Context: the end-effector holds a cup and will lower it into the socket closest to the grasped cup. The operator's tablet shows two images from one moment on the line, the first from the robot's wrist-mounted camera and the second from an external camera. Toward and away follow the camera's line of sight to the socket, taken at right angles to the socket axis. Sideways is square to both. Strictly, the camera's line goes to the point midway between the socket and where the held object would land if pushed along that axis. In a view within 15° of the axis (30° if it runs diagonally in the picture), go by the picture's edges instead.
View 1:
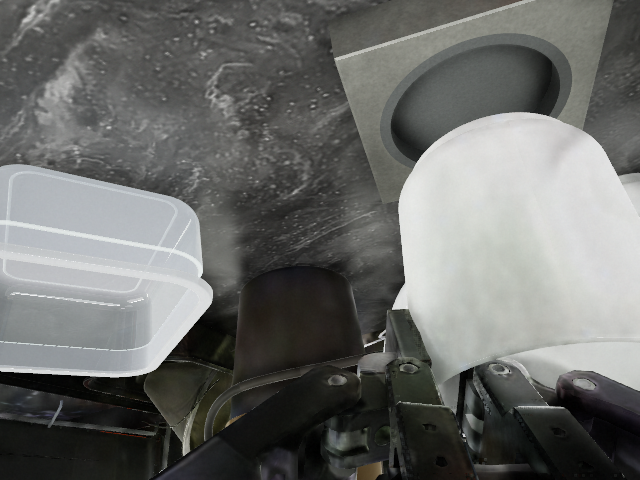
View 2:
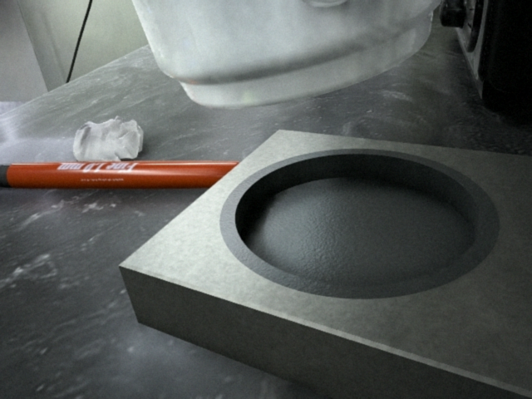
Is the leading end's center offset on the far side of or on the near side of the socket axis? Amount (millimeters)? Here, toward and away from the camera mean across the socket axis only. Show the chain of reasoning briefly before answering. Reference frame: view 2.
View 2: leading end at [303, 63], socket at [351, 204]
View 1: leading end at [493, 178], socket at [472, 114]
Let g be the gap along the axis, d the offset away from view 2's camera, and s the offset to the right in view 2
s ≈ -13.1 mm
In view 2 it looks 39.8 mm out along the axis: 0.85 g + 0.53 d + 0.03 s = 39.8
In view 1 it looks -0.6 mm across the axis (right is positive): 0.98 d + 0.19 s = -0.6
Solving: g = 46.1 mm, d = 1.9 mm
Answer: Far side, 1.9 mm
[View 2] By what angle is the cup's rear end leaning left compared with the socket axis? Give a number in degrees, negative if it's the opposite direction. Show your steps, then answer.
Leading end at [303, 63]
10 mm back along its center line: [295, 27]
If it were straight, that would be at [301, 25]
The difference has a component of 6.1 px left
At about 3.71 px/mm, that's 6.1 / 3.71 = 1.6 mm
Its rear end leans asin(1.6 / 10) = 9° that way, so its leading end points right
Answer: 9
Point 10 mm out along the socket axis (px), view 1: [478, 130]
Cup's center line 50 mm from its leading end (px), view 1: [523, 285]
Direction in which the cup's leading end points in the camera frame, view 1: [0.01, -0.79, 0.62]
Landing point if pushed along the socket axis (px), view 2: [311, 202]
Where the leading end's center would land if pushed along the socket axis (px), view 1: [465, 96]
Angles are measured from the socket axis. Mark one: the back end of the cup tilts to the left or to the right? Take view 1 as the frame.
left
